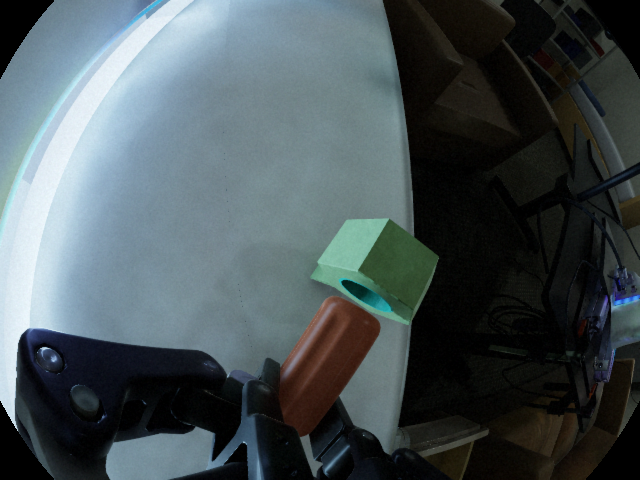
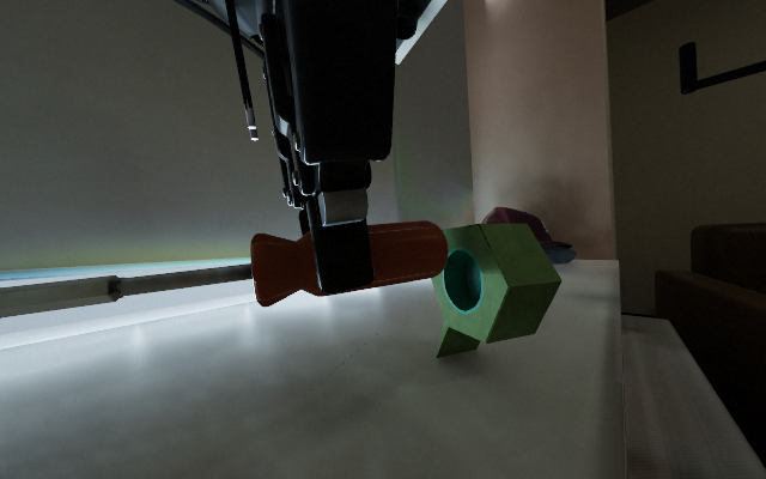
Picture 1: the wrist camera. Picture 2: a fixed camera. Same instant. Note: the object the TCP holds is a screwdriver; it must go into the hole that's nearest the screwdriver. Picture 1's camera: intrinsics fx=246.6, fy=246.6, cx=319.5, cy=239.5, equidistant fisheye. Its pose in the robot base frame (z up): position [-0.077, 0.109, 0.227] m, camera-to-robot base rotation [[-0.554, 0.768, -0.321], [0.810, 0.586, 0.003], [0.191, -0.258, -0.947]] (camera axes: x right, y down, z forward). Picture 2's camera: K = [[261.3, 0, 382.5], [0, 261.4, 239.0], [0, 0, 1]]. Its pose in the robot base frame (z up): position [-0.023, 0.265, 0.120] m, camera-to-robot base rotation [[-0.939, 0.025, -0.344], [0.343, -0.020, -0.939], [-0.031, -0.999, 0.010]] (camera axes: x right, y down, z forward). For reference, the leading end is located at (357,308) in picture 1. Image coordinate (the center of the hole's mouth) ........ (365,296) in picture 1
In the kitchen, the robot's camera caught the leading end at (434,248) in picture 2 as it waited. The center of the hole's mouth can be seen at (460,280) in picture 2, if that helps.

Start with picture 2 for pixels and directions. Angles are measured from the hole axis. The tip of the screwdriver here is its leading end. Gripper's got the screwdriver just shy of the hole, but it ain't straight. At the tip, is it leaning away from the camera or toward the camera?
Away
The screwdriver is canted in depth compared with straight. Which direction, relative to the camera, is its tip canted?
Away from the camera
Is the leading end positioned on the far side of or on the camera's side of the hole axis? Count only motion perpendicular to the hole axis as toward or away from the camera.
far side
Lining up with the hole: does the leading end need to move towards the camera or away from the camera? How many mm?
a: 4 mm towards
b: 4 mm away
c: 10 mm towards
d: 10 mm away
a
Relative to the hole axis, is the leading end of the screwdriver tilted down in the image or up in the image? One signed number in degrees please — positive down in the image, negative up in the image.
-4.1
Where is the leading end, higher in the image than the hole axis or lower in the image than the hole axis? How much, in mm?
18 mm higher
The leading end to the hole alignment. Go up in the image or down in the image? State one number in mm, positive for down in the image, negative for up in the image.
18
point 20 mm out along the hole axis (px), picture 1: (346,326)
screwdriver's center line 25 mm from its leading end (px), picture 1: (328,353)
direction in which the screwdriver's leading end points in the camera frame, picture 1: [0.54, -0.80, 0.25]
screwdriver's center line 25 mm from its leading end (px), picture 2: (392,253)
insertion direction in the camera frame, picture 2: [0.94, -0.03, 0.34]
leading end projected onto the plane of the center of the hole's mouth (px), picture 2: (453,247)
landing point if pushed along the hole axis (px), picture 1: (369,288)
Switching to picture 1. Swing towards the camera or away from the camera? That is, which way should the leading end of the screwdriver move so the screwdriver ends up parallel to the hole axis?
away
